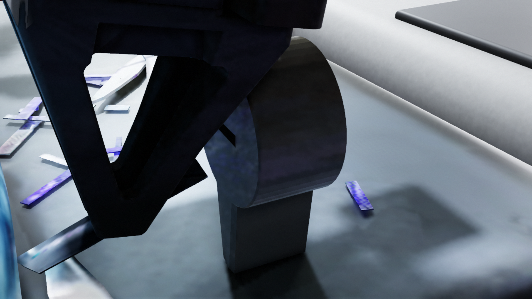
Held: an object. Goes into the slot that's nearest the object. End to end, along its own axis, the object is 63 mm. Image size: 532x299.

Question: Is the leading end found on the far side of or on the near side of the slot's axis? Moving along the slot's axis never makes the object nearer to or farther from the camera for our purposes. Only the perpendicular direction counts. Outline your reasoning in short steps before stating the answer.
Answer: Leading end at (200, 165), slot at (224, 129)
Gap along the axis ≈ 8.7 mm
Pushed straight in, it lands at (225, 159)
Its miss has a component of 4.6 px to the far side
Scale that way ≈ 1.05 px/mm
Offset = 4.6 / 1.05 = 4.4 mm
Answer: far side
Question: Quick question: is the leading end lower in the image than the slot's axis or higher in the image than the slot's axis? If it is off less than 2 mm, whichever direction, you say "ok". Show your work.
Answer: Leading end at (200, 165), slot at (224, 129)
Gap along the axis ≈ 8.7 mm
Pushed straight in, it lands at (225, 159)
Its miss has a component of 29.1 px toward the bottom of the picture
Scale that way ≈ 3.13 px/mm
Offset = 29.1 / 3.13 = 9.3 mm
Answer: lower
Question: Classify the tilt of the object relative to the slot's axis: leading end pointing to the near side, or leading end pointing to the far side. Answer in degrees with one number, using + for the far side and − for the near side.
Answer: -11
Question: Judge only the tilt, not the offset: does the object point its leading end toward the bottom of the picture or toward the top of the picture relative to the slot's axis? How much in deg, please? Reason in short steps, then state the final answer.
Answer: Leading end at (200, 165)
50 mm back along its center line: (56, 248)
If it were straight, that would be at (36, 202)
The difference has a component of 51.0 px toward the bottom of the picture
At about 3.4 px/mm, that's 51.0 / 3.4 = 15.0 mm
Its rear end leans asin(15.0 / 50) = 17° that way, so its leading end points toward the top of the picture
Answer: 17° up
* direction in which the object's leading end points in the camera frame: [0.85, -0.50, 0.20]
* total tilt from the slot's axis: 20°
